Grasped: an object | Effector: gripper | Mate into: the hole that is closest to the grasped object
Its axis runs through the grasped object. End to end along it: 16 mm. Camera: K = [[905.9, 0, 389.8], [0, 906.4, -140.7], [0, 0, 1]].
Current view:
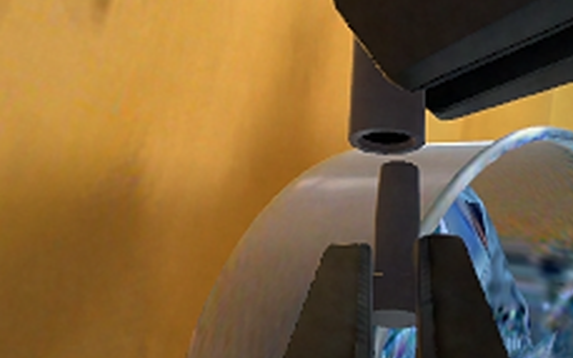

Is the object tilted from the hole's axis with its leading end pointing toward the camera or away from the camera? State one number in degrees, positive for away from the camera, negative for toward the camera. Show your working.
If it were straight, the object would be seen about 71° from end-on
It's seen about 67° from end-on
Its tail end leans 71 - 67 = 4° toward the camera, so its leading end points away from the camera
Answer: 4
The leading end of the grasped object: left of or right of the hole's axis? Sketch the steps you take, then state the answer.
Leading end at (399, 169), hole at (386, 141)
Gap along the axis ≈ 0.9 mm
Pushed straight in, it lands at (399, 160)
Its miss has a component of 13.9 px right
Scale that way ≈ 8.85 px/mm
Offset = 13.9 / 8.85 = 1.6 mm
Answer: Right
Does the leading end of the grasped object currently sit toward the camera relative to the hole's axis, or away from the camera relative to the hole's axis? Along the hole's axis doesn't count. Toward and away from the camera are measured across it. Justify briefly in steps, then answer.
Leading end at (399, 169), hole at (386, 141)
Gap along the axis ≈ 0.9 mm
Pushed straight in, it lands at (399, 160)
Its miss has a component of 18.8 px away from the camera
Scale that way ≈ 3.11 px/mm
Offset = 18.8 / 3.11 = 6.0 mm
Answer: Away
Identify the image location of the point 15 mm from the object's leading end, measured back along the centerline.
(393, 309)
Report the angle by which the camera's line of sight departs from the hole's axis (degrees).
70°
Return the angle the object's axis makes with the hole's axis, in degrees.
5°
